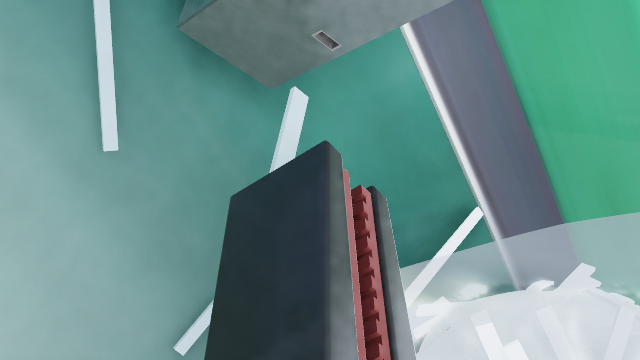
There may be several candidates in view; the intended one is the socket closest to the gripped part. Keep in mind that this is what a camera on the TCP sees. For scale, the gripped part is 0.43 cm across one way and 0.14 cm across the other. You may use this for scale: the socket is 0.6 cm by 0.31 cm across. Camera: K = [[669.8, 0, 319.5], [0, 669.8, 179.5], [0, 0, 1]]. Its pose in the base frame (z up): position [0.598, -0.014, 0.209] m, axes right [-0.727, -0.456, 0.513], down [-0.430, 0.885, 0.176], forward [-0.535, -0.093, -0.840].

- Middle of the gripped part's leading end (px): (299, 93)
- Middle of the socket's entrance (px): (326, 40)
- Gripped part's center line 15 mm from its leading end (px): (287, 144)
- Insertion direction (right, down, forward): [0.21, -0.88, 0.42]
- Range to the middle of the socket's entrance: 16.8 cm
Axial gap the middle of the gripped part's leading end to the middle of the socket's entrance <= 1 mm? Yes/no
No
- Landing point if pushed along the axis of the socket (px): (319, 20)
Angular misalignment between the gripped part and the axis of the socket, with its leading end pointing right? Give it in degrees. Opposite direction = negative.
-1
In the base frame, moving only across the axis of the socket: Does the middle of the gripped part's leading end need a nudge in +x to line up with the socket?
No
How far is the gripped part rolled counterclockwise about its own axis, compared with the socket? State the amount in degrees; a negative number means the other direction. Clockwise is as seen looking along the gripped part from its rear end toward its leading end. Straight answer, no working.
-1
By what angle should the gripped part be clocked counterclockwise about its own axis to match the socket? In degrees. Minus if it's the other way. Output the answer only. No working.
1
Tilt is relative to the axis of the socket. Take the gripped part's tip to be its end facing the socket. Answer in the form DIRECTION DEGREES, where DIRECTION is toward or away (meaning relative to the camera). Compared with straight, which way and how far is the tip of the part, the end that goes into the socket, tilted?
away 11
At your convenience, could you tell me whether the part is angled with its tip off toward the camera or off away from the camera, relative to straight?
Away
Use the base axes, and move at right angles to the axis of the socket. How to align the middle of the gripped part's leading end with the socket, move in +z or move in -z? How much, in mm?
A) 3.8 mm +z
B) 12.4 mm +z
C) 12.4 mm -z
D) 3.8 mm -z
D
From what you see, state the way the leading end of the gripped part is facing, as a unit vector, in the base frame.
[-0.09, -0.83, -0.56]
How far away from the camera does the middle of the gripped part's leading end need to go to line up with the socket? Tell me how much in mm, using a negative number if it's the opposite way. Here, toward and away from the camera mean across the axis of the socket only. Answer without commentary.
6.9
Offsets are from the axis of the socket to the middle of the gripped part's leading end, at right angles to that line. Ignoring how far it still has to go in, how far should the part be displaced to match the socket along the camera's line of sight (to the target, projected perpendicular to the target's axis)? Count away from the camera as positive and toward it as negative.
+6.9 mm
